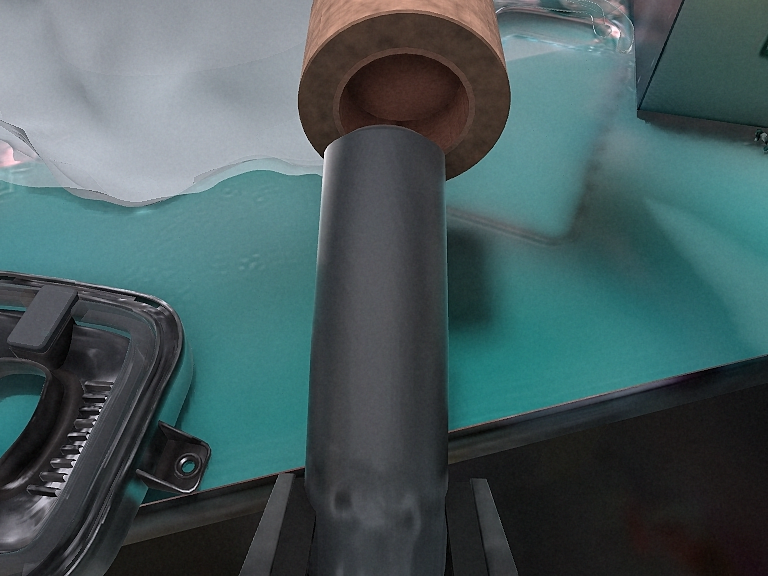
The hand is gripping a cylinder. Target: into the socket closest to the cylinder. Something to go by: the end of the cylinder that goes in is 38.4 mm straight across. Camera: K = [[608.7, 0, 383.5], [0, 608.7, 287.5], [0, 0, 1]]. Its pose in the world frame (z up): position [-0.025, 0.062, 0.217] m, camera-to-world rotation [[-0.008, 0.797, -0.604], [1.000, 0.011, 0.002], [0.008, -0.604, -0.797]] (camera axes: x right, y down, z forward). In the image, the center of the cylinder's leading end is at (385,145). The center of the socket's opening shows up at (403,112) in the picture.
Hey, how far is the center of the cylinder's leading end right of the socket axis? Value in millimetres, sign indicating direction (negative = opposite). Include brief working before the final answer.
Leading end at (385,145), socket at (403,112)
Gap along the axis ≈ 17.6 mm
Pushed straight in, it lands at (385,110)
Its miss has a component of 18.3 px left
Scale that way ≈ 3.0 px/mm
Offset = 18.3 / 3.0 = 6.1 mm
Answer: -6.1
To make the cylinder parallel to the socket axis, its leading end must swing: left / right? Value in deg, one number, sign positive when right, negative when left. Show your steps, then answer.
Leading end at (385,145)
50 mm back along its center line: (380,299)
If it were straight, that would be at (383,267)
The difference has a component of 4.6 px left
At about 3.56 px/mm, that's 4.6 / 3.56 = 1.3 mm
Its rear end leans asin(1.3 / 50) = 1° that way, so its leading end points right
Answer: -1
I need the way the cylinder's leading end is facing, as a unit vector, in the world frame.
[-0.92, 0.02, 0.39]
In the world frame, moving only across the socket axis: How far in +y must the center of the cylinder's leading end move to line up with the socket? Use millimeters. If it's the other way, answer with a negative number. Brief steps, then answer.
Move right ≈ 6.1 mm, along [0.00, 1.00, 0.03]
Move away from the camera ≈ 1.0 mm, along [0.00, 0.03, -1.00]
y: 6.1 × 1.0 + 1.0 × 0.03 = 6.1 mm
Answer: 6.1
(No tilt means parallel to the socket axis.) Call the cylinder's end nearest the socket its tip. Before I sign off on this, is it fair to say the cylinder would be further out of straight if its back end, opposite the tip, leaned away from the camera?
Yes
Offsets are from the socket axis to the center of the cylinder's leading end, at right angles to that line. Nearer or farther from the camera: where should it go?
farther
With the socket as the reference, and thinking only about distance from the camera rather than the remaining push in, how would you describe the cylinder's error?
Closer to the camera than the target
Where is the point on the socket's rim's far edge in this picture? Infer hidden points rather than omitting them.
(403,162)
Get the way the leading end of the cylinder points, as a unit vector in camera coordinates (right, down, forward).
[0.03, -0.97, 0.24]
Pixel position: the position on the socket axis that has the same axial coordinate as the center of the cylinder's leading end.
(404,147)
